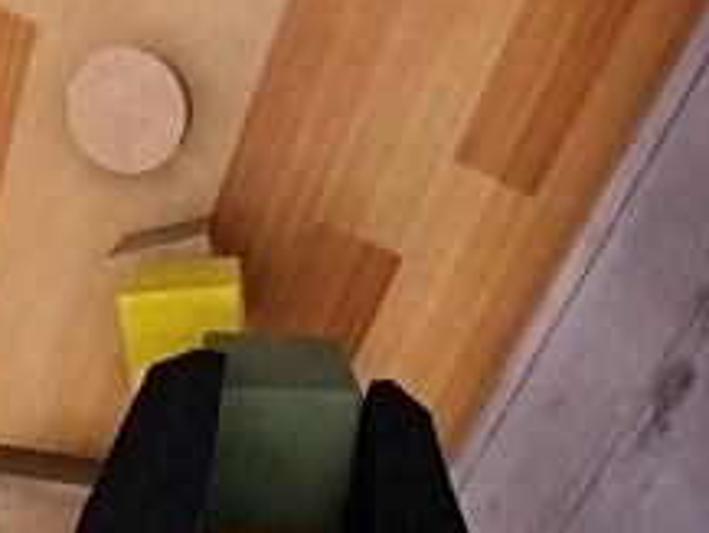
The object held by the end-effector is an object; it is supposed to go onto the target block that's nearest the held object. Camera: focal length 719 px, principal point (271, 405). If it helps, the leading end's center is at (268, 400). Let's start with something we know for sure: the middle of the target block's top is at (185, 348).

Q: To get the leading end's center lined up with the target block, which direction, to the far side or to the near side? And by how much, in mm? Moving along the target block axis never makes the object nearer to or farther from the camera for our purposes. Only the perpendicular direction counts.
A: 2 mm to the far side
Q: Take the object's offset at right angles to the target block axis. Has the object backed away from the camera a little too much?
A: No
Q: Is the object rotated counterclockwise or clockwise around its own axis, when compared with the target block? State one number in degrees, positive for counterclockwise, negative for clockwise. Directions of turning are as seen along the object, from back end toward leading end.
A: -7.8
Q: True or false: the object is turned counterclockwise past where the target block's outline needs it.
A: False
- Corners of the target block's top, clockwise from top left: (115, 295), (239, 284), (250, 398), (135, 408)
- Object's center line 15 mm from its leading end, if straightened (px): (271, 435)
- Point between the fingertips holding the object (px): (276, 413)
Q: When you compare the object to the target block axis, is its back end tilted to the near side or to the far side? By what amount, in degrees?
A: 0.3° to the near side
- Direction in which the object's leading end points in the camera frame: [-0.03, -0.42, 0.91]
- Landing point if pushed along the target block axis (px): (264, 346)
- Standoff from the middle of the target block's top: 31 mm
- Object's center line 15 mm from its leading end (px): (270, 435)
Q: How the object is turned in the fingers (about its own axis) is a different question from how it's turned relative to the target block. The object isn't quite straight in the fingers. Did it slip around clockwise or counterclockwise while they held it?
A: It slipped around counterclockwise, 6.8 degrees.
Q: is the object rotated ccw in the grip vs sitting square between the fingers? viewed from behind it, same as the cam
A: yes
